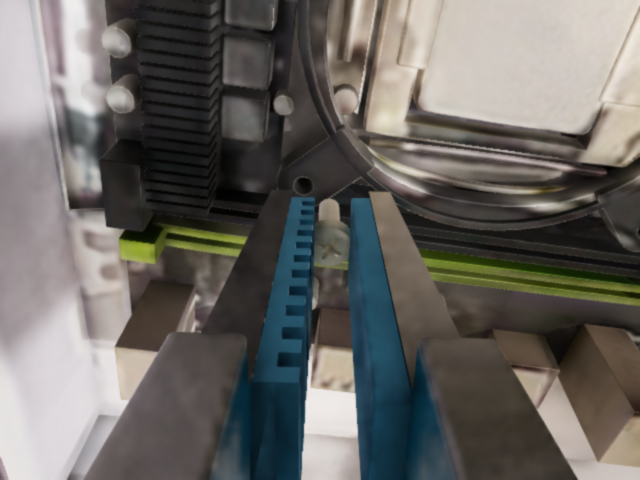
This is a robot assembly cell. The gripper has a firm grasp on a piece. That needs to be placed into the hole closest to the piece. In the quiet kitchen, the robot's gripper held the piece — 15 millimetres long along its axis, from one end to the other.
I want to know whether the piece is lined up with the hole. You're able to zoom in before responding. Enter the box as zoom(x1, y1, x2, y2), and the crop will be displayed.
zoom(250, 100, 420, 270)
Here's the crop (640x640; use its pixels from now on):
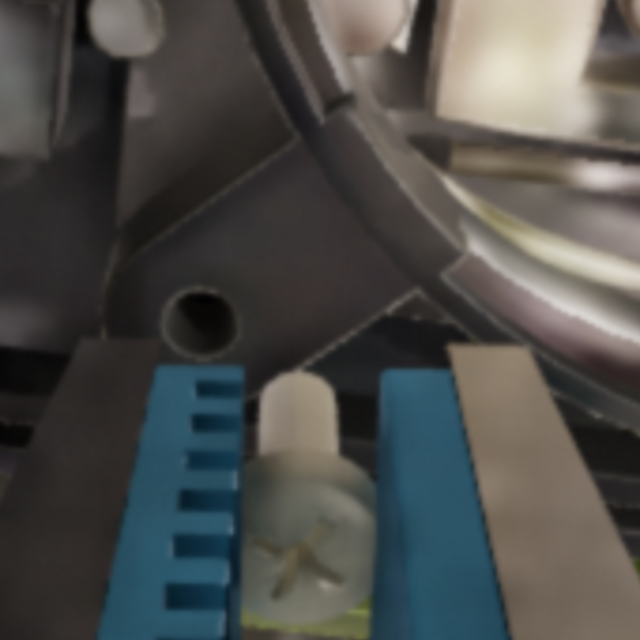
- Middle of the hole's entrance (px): (200, 324)
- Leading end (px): (297, 401)
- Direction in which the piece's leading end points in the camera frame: [0.01, -0.53, 0.85]
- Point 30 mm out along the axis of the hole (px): (160, 622)
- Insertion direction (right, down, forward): [0.03, -0.54, 0.84]
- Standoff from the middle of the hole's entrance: 13.2 mm
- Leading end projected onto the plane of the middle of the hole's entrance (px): (301, 290)
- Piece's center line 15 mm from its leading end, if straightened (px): (292, 562)

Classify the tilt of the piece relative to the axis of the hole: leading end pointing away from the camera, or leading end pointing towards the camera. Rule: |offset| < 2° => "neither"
neither

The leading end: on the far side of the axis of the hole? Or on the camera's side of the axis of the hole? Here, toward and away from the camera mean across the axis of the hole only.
Camera's side

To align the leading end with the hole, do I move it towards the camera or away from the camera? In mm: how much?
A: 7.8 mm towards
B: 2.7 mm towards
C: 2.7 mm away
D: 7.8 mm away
C

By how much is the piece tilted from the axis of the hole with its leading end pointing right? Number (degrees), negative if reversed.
-1

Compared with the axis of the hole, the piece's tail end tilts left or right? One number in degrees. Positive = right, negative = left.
1

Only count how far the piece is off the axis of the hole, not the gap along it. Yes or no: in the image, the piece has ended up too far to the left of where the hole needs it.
No
